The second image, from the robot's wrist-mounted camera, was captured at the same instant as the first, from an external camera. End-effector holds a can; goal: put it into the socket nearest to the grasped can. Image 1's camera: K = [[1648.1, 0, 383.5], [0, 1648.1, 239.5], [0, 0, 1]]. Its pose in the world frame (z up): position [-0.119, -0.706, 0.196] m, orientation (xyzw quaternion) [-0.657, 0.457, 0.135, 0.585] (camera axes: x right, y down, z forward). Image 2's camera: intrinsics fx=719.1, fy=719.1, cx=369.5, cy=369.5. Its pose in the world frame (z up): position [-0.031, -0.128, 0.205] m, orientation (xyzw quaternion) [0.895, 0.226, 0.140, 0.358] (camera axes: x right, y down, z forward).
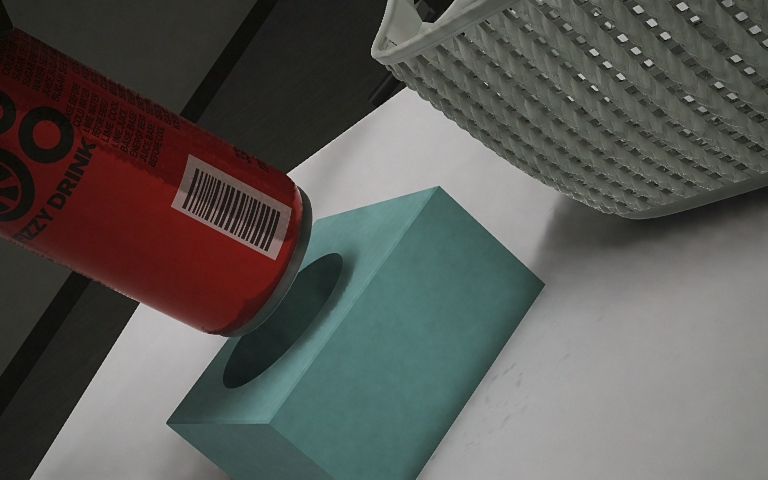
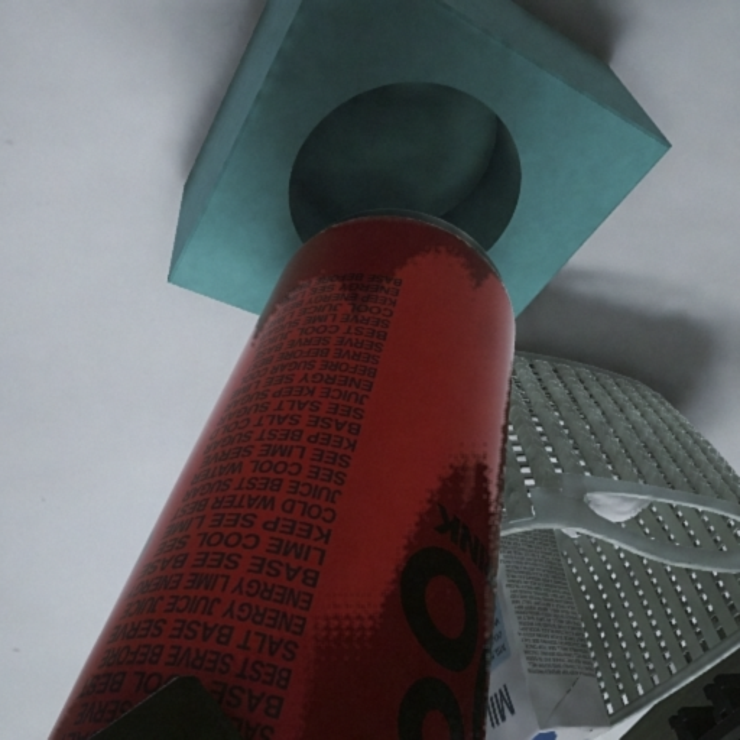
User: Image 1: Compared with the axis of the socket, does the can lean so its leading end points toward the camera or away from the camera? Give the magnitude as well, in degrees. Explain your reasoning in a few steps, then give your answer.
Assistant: If it were straight, the can would be seen about 76° from end-on
It's seen about 66° from end-on
Its tail end leans 76 - 66 = 10° toward the camera, so its leading end points away from the camera
Answer: away, 10°

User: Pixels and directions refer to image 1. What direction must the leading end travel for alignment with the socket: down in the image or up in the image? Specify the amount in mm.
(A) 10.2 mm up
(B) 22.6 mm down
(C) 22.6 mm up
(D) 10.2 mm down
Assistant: D

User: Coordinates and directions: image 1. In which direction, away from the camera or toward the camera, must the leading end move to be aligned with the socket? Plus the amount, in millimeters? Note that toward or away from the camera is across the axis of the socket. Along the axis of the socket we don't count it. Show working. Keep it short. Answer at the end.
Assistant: Image 1: leading end at [265, 263], socket at [282, 319]
Image 2: leading end at [398, 302], socket at [405, 197]
Let g be the gap along the axis, d the offset away from image 1's camera, and s the offset downward in image 1
s ≈ -10.2 mm
In image 1 it looks 15.8 mm out along the axis: 0.96 g + 0.27 d = 15.8
In image 2 it looks -7.5 mm across the axis (right is positive): 0.88 d - 0.48 s = -7.5
Solving: g = 20.4 mm, d = -14.1 mm
Answer: away, 14.1 mm

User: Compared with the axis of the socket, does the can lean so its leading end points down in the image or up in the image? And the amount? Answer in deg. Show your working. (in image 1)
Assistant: Leading end at [265, 263]
50 mm back along its center line: [132, 195]
If it were straight, that would be at [148, 161]
The difference has a component of 36.2 px down in the image
At about 3.23 px/mm, that's 36.2 / 3.23 = 11.2 mm
Its tail end leans asin(11.2 / 50) = 13° that way, so its leading end points up in the image
Answer: up, 13°

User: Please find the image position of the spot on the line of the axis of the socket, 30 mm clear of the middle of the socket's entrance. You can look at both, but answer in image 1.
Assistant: [215, 262]

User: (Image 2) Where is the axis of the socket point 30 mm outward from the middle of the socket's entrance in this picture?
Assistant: [422, 270]

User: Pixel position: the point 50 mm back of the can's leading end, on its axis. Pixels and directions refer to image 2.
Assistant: [356, 453]

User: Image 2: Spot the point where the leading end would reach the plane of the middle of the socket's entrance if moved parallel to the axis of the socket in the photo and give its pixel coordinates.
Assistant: [389, 253]

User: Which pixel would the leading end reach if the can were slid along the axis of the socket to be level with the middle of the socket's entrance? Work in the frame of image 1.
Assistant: [311, 303]
